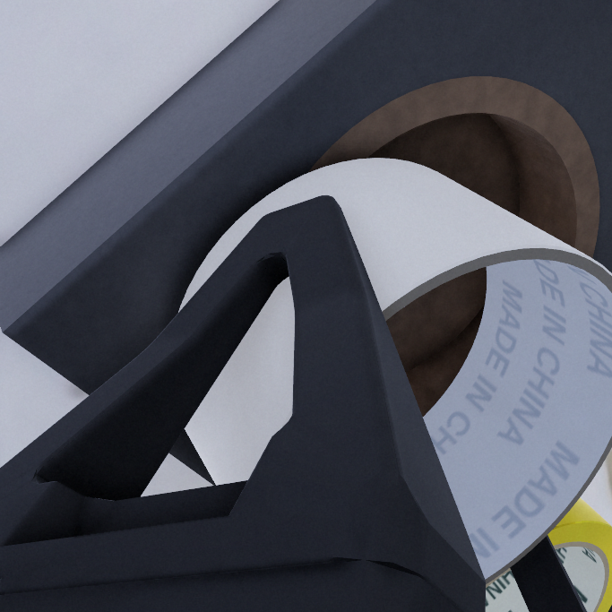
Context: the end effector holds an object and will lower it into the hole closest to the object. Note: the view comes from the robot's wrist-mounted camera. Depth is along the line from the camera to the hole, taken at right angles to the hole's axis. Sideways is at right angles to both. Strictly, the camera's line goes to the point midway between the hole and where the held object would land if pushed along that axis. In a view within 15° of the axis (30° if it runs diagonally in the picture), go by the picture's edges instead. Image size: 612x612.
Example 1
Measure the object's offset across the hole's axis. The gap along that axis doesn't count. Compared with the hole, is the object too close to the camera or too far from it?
Too close
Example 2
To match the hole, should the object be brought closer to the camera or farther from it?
Farther
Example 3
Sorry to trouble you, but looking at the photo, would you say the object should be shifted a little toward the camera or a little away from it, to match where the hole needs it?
away
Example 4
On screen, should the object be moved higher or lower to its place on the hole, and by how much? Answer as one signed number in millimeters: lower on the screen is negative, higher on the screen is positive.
+22 mm
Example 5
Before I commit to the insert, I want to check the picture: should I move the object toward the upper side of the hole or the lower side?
Move it toward the upper side in the picture.
